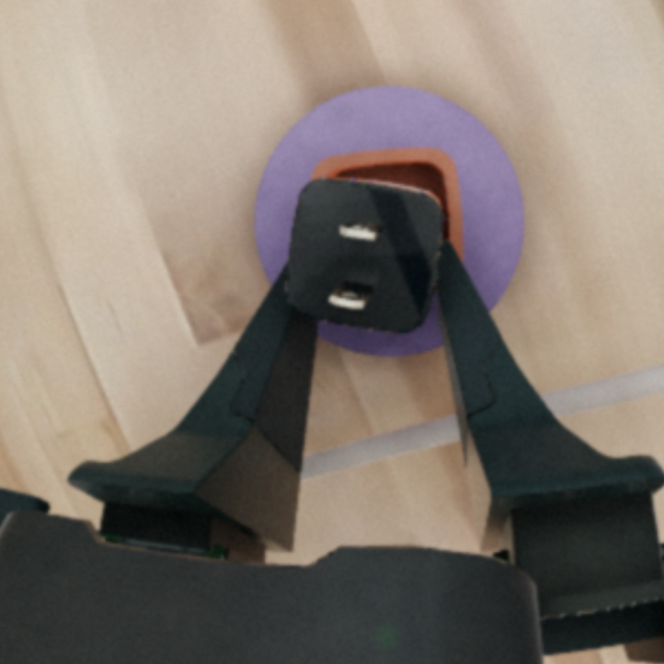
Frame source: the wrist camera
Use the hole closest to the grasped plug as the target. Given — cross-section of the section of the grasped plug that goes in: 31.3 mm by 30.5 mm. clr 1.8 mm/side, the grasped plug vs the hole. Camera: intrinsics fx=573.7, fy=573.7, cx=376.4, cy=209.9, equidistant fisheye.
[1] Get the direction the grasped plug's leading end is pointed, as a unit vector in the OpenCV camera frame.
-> [0.10, -0.05, 0.99]

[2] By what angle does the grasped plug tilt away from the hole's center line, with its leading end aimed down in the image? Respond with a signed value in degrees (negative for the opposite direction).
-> -1.0

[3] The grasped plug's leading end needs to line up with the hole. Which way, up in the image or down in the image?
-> Up

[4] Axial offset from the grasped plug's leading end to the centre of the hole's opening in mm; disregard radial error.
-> Hard to tell when looking along the axis: about 0 to 7 mm. A side view would help.

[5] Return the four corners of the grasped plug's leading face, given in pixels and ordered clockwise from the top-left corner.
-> [332, 173], [446, 192], [427, 302], [315, 282]

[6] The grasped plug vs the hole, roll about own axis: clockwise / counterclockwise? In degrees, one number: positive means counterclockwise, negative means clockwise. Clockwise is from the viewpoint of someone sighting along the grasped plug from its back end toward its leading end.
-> -13.5

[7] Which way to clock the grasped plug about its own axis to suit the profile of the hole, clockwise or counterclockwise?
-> Counterclockwise

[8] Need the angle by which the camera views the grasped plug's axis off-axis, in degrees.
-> 7.8°

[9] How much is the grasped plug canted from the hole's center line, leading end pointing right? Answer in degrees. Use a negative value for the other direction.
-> -0.2

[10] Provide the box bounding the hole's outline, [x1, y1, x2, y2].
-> [320, 156, 453, 287]

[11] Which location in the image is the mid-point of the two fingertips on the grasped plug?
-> [374, 259]

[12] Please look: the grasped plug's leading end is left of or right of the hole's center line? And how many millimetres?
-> Left, 1.5 mm

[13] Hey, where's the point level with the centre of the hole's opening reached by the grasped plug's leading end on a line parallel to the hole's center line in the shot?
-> [381, 237]

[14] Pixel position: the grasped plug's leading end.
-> [379, 238]

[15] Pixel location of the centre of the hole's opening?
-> [386, 223]

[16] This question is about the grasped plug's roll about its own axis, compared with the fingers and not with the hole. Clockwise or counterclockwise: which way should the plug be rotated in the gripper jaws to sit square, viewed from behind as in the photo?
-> Counterclockwise
